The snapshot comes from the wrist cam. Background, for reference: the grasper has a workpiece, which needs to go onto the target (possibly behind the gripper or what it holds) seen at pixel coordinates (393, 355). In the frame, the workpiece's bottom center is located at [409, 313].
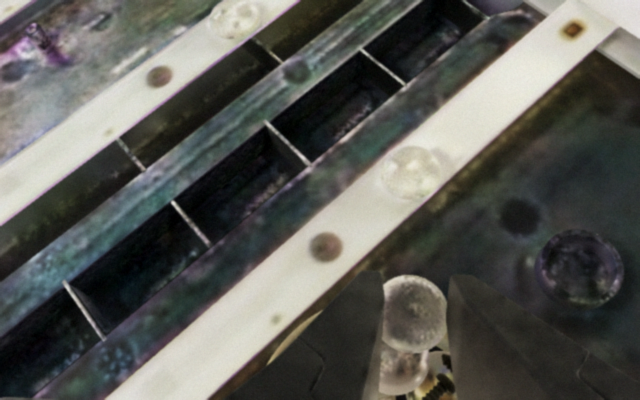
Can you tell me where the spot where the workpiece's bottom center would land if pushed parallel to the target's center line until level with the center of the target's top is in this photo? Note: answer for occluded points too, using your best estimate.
[407, 322]

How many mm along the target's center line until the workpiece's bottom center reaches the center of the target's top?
Can't tell exactly when looking along the axis: roughly 0 to 11 mm. A side view would settle it.

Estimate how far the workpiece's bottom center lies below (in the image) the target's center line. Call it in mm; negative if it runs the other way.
-7

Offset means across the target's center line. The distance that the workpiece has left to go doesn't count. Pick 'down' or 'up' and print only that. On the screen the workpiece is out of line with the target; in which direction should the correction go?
down

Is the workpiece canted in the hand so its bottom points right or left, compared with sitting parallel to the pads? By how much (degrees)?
left, 1 degree

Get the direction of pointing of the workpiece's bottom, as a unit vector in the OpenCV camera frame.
[0.02, 0.36, 0.93]

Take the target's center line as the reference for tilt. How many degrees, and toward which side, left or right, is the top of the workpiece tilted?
4 degrees, right

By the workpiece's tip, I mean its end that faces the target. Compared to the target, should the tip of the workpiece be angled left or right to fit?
Right.

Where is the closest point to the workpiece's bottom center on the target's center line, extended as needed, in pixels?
[394, 348]
